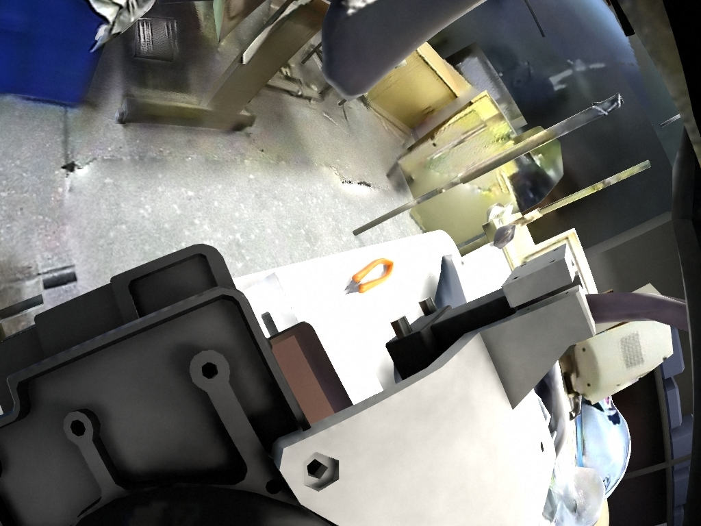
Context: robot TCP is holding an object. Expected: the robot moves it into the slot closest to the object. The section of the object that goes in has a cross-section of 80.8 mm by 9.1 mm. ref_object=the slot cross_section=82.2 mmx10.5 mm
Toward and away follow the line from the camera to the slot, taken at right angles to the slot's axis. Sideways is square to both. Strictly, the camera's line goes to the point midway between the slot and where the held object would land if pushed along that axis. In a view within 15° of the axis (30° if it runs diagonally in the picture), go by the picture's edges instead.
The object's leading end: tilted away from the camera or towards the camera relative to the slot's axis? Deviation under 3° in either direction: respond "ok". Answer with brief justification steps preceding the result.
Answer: If it were straight, the object would be seen about 47° from end-on
It's seen about 37° from end-on
Its tail end leans 47 - 37 = 10° towards the camera, so its leading end points away from the camera
So: away

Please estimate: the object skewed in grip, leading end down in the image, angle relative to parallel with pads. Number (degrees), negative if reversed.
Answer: -1

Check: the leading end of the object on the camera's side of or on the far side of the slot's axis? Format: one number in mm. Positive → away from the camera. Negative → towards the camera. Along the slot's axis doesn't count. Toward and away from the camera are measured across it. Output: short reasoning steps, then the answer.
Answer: Leading end at (334, 377), slot at (290, 366)
Gap along the axis ≈ 1.4 mm
Pushed straight in, it lands at (335, 376)
Its miss has a component of 30.6 px towards the camera
Scale that way ≈ 0.98 px/mm
Offset = 30.6 / 0.98 = 31.2 mm
So: -31.2

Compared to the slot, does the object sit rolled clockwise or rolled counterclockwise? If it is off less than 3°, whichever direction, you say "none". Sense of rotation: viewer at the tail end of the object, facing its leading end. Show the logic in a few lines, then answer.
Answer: Across its leading end, its midline runs from (307, 325) to (360, 426)
Matched to the slot, that would run from (308, 324) to (358, 426)
So it's rolled about 2° counterclockwise
So: none
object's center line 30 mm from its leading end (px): (309, 398)
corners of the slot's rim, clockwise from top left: (260, 314), (268, 310), (321, 416), (312, 417)
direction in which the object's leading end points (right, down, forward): [0.42, -0.12, 0.90]
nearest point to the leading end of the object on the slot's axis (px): (289, 367)
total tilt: 10°
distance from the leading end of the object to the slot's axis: 38.2 mm
